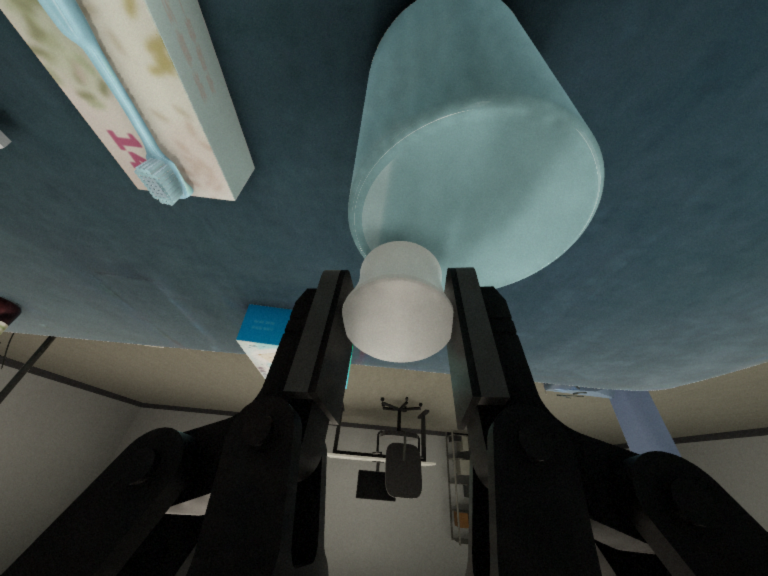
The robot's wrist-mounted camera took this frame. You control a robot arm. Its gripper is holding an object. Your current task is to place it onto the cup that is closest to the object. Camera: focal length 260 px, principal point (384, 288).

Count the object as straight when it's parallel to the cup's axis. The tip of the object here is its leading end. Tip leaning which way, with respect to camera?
Away from the camera.
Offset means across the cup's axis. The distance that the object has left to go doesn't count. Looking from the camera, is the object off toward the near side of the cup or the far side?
Far side
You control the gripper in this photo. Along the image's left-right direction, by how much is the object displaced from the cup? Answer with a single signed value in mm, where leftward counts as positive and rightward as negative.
+20.4 mm
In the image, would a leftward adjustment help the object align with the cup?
No
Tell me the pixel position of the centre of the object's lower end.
(400, 278)
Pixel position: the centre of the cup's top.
(462, 230)
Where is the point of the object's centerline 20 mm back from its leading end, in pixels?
(397, 318)
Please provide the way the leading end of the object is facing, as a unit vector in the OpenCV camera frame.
[0.09, -0.58, 0.81]
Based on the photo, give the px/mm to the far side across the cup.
2.5
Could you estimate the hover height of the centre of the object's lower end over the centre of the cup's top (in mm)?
7.0 mm
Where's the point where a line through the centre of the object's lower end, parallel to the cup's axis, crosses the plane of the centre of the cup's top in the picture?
(401, 263)
